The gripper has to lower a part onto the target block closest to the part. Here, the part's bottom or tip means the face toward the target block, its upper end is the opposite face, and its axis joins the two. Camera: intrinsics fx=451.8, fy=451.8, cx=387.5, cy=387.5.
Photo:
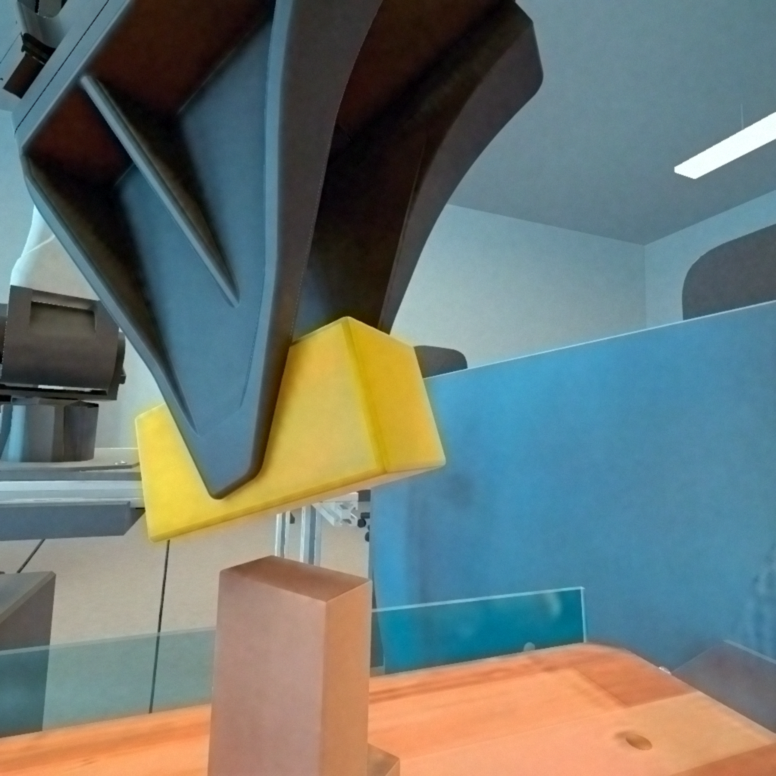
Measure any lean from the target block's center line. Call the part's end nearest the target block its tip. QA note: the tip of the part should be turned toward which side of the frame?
Left

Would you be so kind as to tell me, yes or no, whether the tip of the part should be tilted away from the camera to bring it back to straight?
Yes

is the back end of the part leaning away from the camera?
yes

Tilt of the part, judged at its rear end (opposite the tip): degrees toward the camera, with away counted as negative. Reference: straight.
-12°
